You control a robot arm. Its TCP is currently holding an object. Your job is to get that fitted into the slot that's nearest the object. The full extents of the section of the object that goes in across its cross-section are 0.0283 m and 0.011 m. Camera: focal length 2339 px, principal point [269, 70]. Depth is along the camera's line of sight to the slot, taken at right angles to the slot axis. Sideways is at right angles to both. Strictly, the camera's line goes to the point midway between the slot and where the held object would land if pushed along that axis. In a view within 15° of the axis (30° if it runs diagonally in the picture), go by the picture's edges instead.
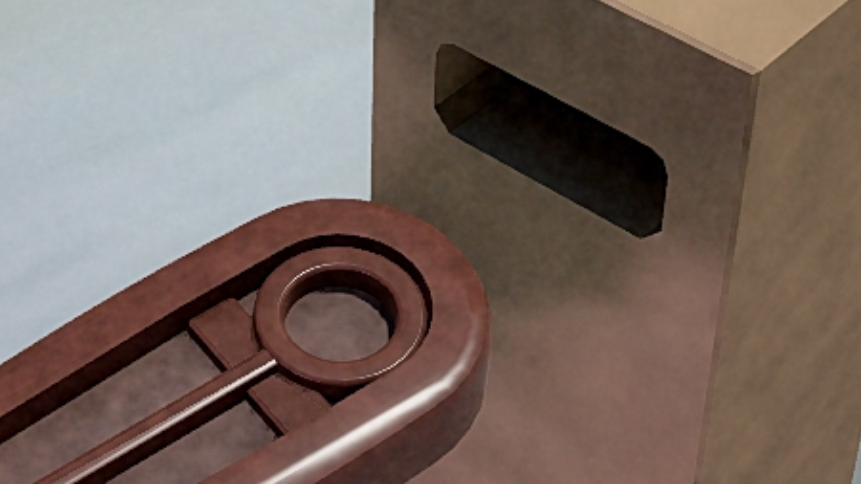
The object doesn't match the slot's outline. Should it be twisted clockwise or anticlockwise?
anticlockwise

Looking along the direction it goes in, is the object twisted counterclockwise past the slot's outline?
No.

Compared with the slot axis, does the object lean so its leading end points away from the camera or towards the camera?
Towards

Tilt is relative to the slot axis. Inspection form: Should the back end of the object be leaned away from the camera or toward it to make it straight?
The back end should be leaned 10° toward the camera.

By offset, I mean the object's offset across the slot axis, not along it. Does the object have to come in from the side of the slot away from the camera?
No
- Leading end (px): [456, 271]
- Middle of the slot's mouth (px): [545, 140]
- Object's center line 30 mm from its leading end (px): [196, 424]
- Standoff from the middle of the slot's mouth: 20.7 mm
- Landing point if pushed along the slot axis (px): [588, 167]
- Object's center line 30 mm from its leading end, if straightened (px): [238, 443]
